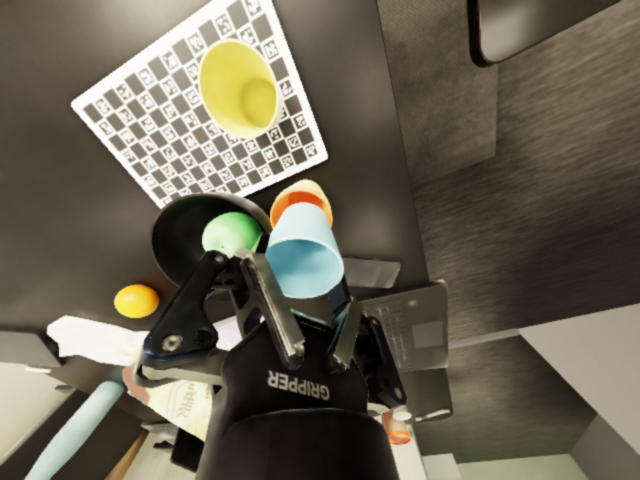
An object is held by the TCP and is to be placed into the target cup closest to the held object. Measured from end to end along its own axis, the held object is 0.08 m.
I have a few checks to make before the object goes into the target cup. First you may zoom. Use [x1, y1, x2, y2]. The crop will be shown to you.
[250, 140, 380, 270]
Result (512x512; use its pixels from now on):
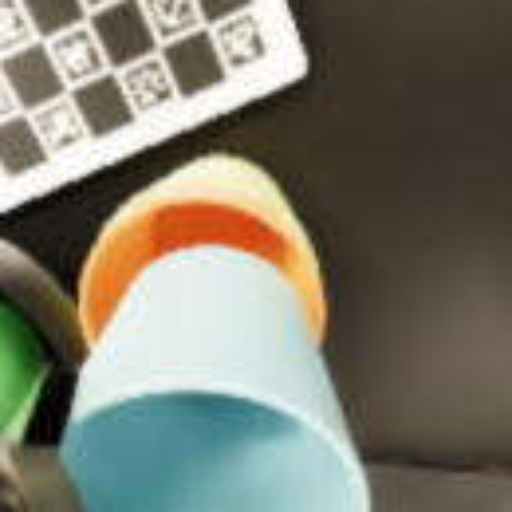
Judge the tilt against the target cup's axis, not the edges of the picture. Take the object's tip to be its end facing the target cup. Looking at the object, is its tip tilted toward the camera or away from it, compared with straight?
toward
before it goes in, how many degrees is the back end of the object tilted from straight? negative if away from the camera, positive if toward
-7.5°
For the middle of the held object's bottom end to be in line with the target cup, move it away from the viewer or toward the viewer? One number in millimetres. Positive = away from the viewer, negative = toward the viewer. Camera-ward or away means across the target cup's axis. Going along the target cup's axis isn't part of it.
-0.3
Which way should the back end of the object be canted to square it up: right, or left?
It should be canted left.
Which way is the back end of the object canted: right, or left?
It's canted right.
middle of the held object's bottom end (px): [214, 328]
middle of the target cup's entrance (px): [202, 317]
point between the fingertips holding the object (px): [201, 450]
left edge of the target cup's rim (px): [86, 291]
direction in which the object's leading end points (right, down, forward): [-0.02, -0.61, 0.79]
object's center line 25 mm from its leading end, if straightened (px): [207, 365]
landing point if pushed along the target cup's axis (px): [216, 321]
